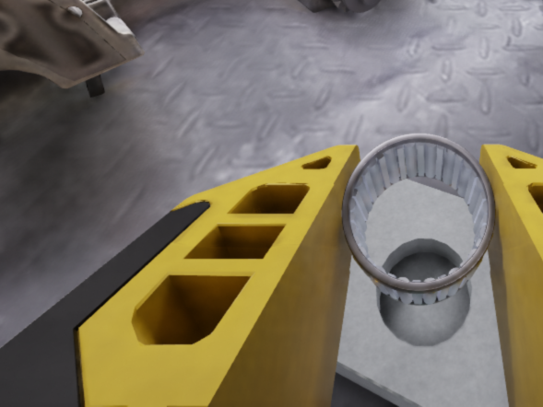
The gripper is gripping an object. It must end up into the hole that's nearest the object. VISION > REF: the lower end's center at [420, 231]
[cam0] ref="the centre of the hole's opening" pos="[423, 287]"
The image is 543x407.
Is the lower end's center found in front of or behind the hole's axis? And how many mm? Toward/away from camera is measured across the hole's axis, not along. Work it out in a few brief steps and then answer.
Lower end at [420, 231], hole at [423, 287]
Gap along the axis ≈ 63.1 mm
Pushed straight in, it lands at [425, 310]
Its miss has a component of 23.1 px toward the viewer
Scale that way ≈ 3.08 px/mm
Offset = 23.1 / 3.08 = 7.5 mm
Final answer: in front, 7.5 mm
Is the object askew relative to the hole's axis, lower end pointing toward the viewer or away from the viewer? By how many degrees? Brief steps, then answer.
Lower end at [420, 231]
20 mm back along its center line: [418, 205]
If it were straight, that would be at [417, 190]
The difference has a component of 14.6 px toward the viewer
At about 4.32 px/mm, that's 14.6 / 4.32 = 3.4 mm
Its rear end leans asin(3.4 / 20) = 10° that way, so its lower end points away from the viewer
Final answer: away, 10°
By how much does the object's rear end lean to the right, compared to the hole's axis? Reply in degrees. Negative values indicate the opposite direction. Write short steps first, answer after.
Lower end at [420, 231]
20 mm back along its center line: [418, 205]
If it were straight, that would be at [417, 190]
The difference has a component of 0.3 px to the right
At about 4.61 px/mm, that's 0.3 / 4.61 = 0.1 mm
Its rear end leans asin(0.1 / 20) = 0° that way
Final answer: 0
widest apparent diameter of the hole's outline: 109 px
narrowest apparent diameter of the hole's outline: 95 px
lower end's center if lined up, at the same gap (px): [417, 203]
